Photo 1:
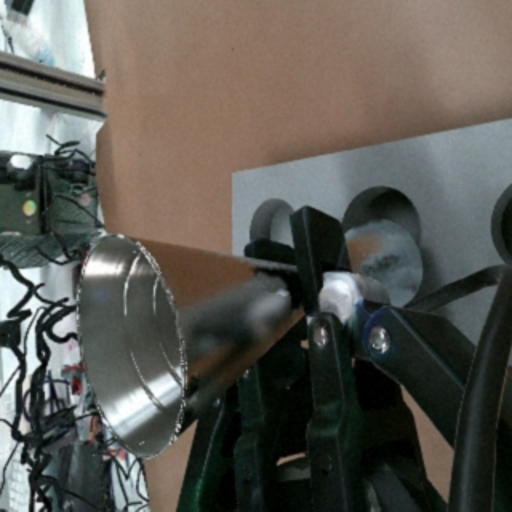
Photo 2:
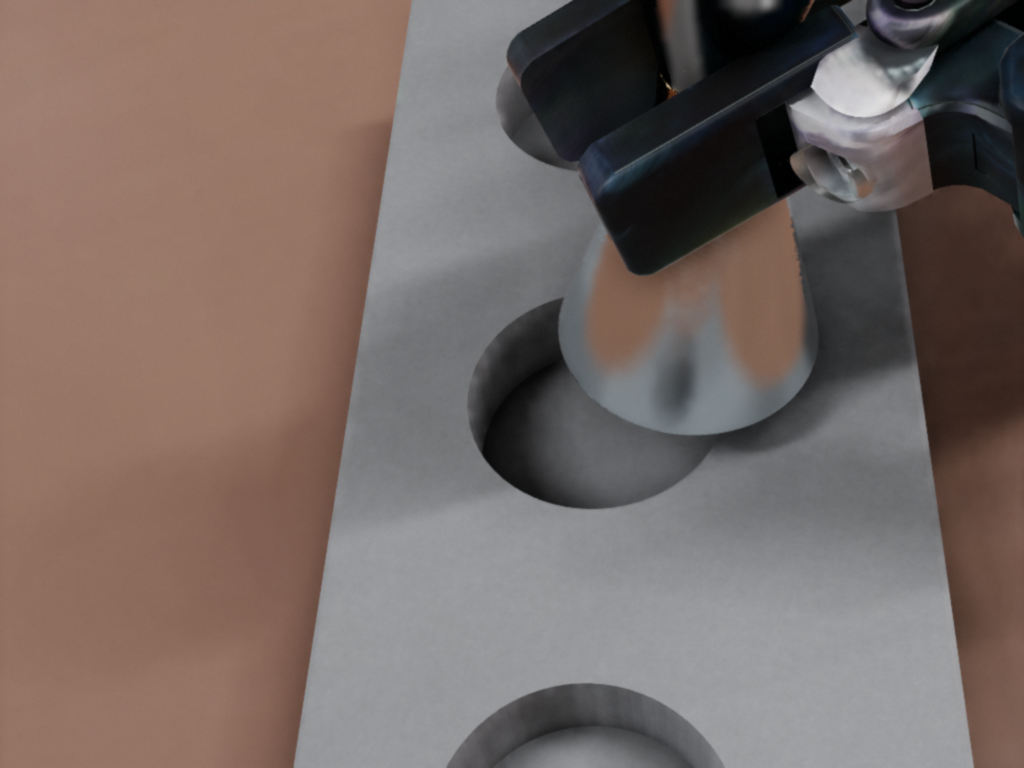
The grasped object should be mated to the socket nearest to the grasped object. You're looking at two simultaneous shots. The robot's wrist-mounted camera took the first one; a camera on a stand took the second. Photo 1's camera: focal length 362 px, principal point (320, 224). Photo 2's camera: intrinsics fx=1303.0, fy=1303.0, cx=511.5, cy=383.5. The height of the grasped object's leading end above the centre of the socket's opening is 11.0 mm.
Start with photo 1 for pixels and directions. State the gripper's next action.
Swing the grasped object's tail end 5 degrees up in the image, pivoting on its leading end. Shift the grasped object 16.4 mm up in the image and 4.9 mm farther from the camera. Then slide it straight in.
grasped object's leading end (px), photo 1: (378, 264)
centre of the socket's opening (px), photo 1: (378, 231)
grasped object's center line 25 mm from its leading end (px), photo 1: (349, 273)
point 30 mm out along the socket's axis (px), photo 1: (344, 230)
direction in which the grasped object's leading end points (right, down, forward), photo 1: [0.60, -0.05, 0.80]
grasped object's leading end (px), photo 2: (687, 328)
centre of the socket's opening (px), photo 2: (595, 394)
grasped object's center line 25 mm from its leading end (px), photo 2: (698, 228)
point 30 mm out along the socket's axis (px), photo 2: (583, 288)
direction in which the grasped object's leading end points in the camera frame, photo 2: [0.04, 0.58, 0.81]
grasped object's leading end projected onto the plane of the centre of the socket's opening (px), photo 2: (687, 365)
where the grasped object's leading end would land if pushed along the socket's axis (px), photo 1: (389, 263)
